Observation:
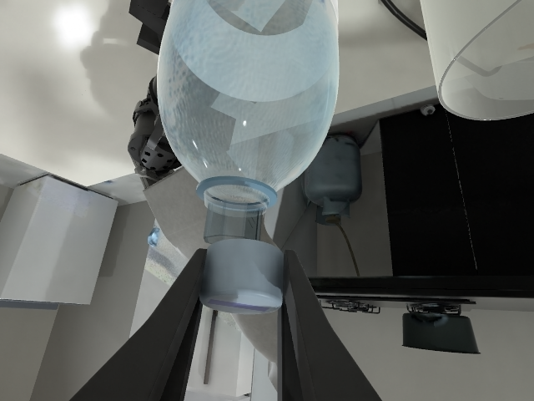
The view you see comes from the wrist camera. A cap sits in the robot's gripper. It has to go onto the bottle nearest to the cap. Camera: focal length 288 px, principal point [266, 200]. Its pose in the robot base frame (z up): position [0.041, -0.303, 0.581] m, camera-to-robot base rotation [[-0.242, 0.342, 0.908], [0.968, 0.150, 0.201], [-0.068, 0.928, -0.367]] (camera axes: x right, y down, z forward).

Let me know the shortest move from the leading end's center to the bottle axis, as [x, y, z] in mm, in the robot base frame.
[5.1, -4.9, 0.0]
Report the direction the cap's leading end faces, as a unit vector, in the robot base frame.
[0.22, 0.03, -0.98]
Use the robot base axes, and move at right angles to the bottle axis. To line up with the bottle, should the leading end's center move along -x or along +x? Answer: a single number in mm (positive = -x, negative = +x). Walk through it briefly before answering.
Move right ≈ -5.5 mm, along [-0.13, 0.99, 0.00]
Move to the far side ≈ 4.4 mm, along [0.99, 0.13, 0.00]
x: -5.5 × -0.13 + 4.4 × 0.99 = 5.1 mm
Final answer: -5.1
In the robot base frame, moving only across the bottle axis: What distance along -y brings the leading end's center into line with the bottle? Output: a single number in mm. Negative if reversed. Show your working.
Move right ≈ -5.5 mm, along [-0.13, 0.99, 0.00]
Move to the far side ≈ 4.4 mm, along [0.99, 0.13, 0.00]
y: -5.5 × 0.99 + 4.4 × 0.13 = -4.9 mm
Final answer: 4.9
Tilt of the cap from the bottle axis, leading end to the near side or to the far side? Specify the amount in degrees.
far side, 13 degrees
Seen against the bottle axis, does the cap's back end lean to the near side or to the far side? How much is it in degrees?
near side, 13 degrees
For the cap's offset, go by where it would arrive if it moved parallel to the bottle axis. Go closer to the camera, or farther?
Farther.
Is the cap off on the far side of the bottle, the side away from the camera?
No
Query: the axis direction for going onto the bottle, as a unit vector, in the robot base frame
[0.00, 0.00, -1.00]
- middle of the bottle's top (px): [231, 242]
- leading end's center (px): [245, 256]
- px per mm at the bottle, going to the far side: 0.6
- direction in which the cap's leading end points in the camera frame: [0.04, -0.83, 0.56]
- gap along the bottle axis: 5.7 mm
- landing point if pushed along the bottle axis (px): [246, 241]
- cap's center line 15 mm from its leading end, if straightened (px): [241, 299]
